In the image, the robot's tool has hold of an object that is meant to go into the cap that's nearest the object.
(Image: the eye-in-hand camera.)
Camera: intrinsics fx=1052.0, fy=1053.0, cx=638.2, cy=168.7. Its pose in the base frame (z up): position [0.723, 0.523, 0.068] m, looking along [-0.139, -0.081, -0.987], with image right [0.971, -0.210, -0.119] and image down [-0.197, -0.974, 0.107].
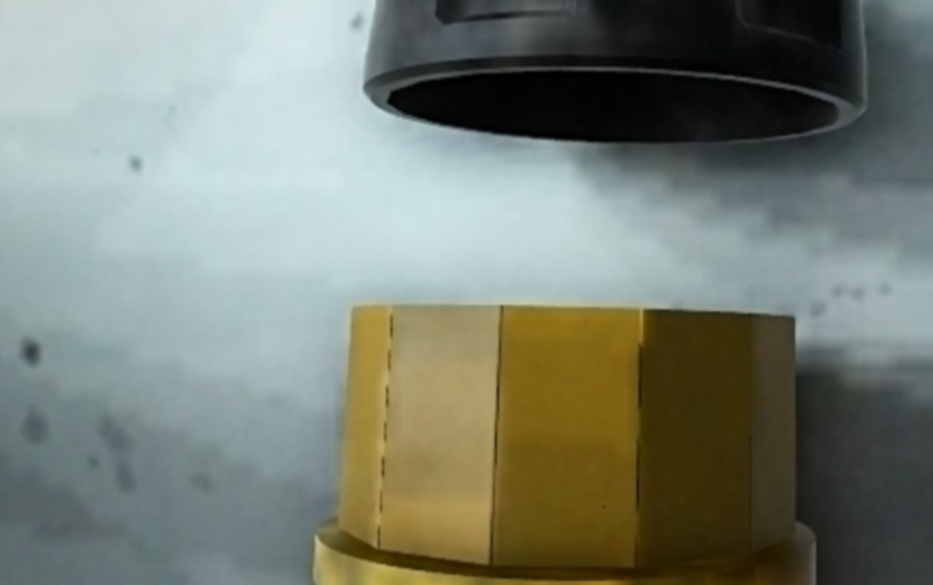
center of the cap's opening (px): (615, 113)
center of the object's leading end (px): (576, 312)
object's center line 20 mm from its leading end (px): (570, 507)
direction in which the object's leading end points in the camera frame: [0.02, -0.99, 0.16]
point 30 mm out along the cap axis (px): (606, 400)
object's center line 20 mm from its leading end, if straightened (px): (570, 504)
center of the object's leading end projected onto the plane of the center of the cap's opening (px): (582, 116)
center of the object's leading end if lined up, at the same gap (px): (609, 313)

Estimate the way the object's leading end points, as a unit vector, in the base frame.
[0.19, 0.95, -0.26]

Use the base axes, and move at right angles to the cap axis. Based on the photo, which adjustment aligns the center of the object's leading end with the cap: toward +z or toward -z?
+z

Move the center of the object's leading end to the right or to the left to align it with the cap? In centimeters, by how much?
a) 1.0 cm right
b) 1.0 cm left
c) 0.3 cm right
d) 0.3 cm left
c

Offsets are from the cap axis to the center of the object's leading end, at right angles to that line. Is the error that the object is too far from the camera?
Yes

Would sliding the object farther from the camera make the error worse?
Yes

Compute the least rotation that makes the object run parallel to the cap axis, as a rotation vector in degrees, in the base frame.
[3, -1, -1]

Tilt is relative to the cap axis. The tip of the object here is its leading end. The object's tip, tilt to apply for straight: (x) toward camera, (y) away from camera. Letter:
x

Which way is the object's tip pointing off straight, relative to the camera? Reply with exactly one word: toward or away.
away
